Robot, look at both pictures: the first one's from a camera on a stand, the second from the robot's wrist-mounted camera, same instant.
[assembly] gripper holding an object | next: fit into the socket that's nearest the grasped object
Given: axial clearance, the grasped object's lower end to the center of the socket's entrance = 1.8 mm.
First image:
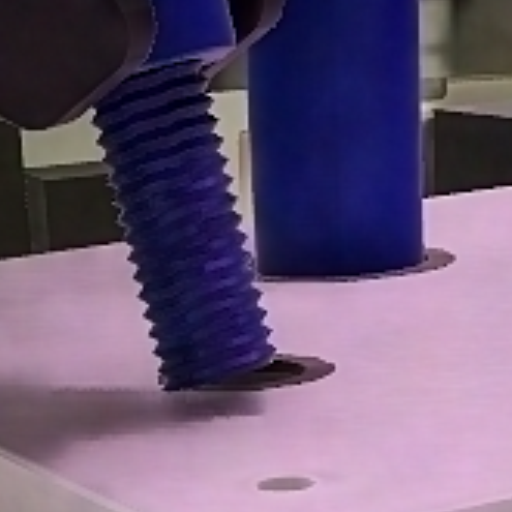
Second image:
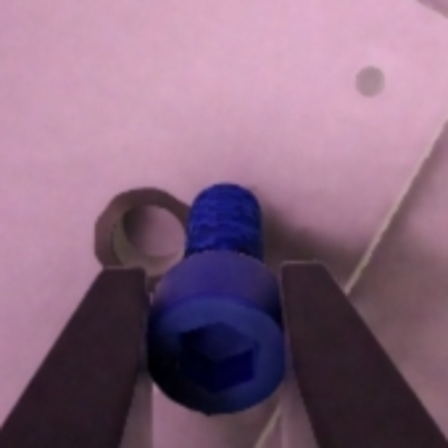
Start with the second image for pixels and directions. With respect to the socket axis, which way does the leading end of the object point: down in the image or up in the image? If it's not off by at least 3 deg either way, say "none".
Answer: up

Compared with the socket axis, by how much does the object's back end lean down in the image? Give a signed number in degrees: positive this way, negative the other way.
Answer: +14

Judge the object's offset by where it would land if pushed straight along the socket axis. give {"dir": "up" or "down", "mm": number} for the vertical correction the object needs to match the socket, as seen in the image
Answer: {"dir": "down", "mm": 4}

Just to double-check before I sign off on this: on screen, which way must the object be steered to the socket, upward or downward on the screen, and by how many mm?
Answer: Downward, 4 mm
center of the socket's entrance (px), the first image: (246, 372)
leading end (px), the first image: (221, 376)
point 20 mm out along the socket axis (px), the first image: (231, 87)
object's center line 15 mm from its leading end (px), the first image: (166, 157)
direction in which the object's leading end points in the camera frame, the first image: [0.26, 0.94, 0.22]
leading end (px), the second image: (225, 213)
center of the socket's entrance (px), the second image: (148, 241)
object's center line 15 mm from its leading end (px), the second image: (219, 279)
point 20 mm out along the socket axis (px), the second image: (124, 293)
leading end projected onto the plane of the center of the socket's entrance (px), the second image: (226, 209)
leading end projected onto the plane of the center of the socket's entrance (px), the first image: (222, 402)

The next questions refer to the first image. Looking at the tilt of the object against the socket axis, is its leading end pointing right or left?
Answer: right

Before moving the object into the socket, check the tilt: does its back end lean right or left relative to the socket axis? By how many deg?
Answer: 11 deg left
